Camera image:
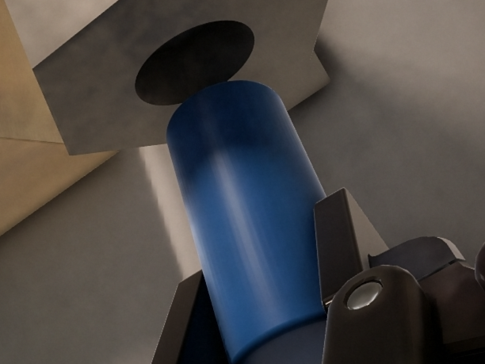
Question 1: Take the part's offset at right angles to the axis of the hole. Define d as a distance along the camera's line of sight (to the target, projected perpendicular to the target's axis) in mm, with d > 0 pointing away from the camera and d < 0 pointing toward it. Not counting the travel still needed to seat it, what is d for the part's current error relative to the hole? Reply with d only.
6.9
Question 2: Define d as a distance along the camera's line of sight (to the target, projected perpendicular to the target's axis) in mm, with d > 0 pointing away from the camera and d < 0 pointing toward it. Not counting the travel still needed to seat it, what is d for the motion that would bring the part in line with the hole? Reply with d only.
-6.9
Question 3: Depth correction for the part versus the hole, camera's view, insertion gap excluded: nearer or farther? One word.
nearer
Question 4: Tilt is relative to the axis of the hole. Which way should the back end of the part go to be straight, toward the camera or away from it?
Away from the camera, by 17°.
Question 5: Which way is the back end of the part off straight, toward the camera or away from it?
Toward the camera, by 17°.
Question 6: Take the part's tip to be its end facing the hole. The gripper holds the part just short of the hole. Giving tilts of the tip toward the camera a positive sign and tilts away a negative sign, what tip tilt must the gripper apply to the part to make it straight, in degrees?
+17°
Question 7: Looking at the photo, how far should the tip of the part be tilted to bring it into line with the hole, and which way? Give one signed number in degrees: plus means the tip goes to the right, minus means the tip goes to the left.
-6°
